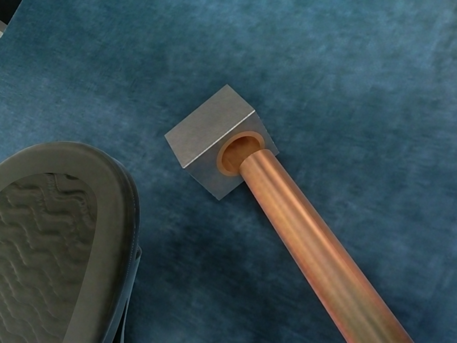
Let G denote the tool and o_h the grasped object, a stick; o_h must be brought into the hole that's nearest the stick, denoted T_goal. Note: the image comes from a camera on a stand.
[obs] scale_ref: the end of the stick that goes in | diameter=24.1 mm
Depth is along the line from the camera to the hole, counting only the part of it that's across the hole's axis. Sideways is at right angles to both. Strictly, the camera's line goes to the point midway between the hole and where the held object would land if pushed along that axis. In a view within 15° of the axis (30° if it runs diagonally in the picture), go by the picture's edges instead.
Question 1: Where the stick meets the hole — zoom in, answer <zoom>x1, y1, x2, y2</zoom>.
<zoom>150, 80, 360, 290</zoom>
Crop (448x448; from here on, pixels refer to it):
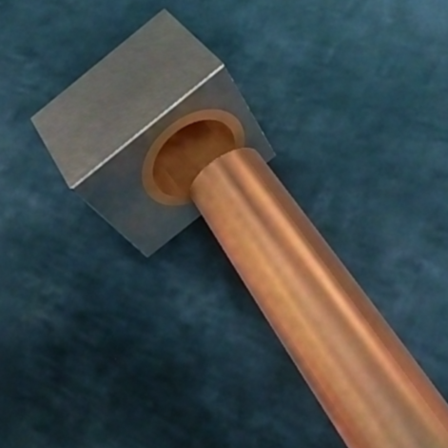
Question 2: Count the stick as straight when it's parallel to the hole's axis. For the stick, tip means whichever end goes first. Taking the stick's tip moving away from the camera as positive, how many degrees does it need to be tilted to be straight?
15°
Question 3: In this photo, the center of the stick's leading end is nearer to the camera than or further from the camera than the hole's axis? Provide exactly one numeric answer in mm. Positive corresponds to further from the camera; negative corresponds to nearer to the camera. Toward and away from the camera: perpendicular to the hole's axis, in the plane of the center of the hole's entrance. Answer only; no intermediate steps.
7.2
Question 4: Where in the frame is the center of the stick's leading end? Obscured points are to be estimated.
[223, 173]
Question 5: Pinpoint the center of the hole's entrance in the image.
[194, 159]
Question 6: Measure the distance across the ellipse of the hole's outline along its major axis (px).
93 px
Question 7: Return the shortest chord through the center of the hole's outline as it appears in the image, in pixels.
63 px
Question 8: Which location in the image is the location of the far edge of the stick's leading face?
[234, 185]
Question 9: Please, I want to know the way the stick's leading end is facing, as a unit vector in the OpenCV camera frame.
[-0.48, -0.76, 0.43]
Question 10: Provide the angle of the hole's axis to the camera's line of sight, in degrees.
48 degrees
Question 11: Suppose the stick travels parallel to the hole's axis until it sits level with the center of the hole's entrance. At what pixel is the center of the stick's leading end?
[214, 163]
